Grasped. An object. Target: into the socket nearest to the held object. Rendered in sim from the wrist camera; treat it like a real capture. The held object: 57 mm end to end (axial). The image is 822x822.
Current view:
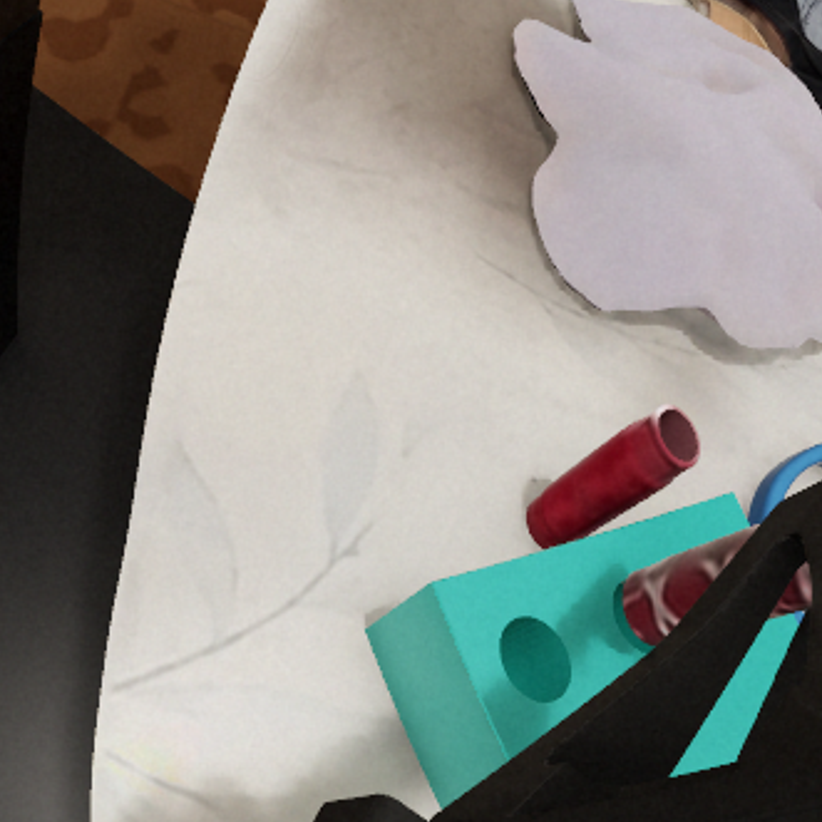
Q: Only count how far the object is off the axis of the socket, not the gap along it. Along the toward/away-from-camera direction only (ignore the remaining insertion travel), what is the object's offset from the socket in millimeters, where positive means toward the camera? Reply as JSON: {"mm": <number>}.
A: {"mm": 6.7}
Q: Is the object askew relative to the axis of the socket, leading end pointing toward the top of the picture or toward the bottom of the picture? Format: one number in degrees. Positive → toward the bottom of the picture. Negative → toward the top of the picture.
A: -6
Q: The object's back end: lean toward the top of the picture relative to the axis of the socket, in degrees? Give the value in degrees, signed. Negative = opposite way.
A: -6
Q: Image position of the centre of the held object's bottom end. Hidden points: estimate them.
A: (647, 608)
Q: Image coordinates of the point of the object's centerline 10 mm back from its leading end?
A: (682, 598)
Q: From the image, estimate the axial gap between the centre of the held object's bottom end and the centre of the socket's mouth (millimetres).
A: 10.3
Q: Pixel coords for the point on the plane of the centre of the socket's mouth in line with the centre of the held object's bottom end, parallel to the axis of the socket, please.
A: (618, 622)
